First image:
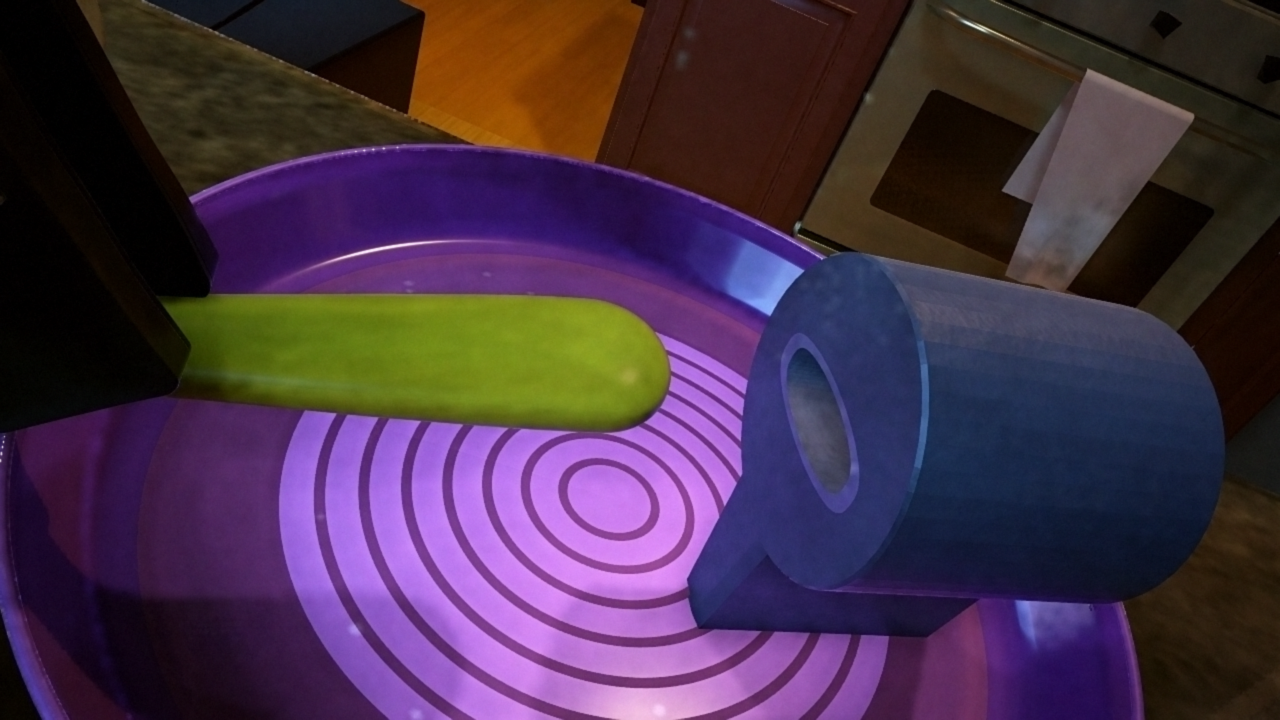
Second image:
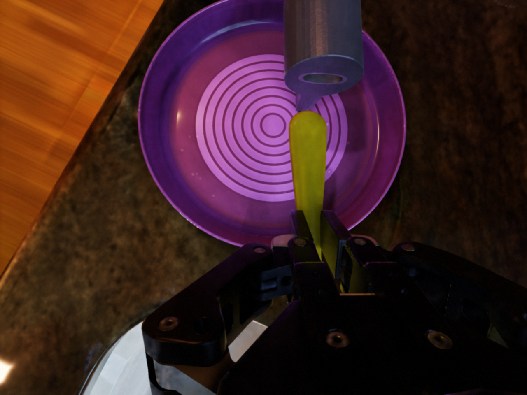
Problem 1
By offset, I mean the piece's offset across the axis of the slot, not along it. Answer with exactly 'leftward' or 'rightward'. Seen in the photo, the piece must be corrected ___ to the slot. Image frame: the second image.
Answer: rightward
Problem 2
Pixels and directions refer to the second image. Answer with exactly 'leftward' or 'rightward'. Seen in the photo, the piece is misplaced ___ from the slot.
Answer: leftward
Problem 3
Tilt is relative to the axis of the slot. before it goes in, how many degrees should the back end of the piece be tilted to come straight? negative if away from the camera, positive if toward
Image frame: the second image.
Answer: +6°
